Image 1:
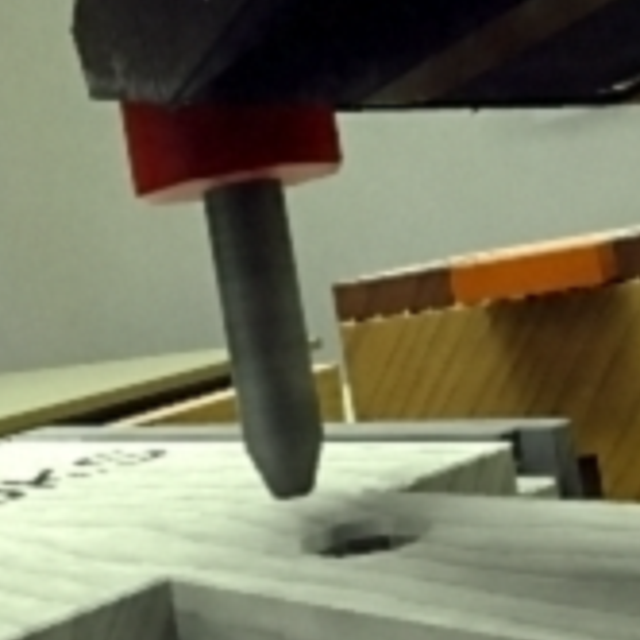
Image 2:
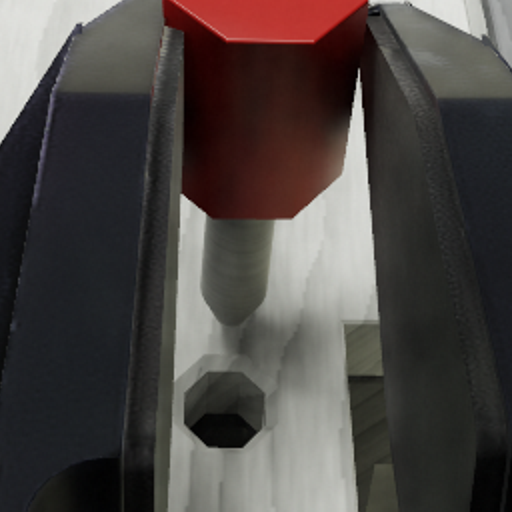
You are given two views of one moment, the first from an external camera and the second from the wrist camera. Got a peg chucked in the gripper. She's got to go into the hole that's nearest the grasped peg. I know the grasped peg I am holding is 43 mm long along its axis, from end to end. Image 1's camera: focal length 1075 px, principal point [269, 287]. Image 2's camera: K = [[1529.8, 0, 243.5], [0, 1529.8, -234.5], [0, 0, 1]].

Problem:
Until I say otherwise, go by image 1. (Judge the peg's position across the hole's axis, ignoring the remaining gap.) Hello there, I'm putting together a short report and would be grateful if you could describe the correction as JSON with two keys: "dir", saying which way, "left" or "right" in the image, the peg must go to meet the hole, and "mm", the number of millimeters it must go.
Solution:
{"dir": "right", "mm": 4.6}
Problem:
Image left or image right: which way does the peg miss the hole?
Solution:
Image left
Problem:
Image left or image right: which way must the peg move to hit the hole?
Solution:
Image right
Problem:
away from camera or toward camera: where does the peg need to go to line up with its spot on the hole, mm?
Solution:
toward camera, 5.7 mm
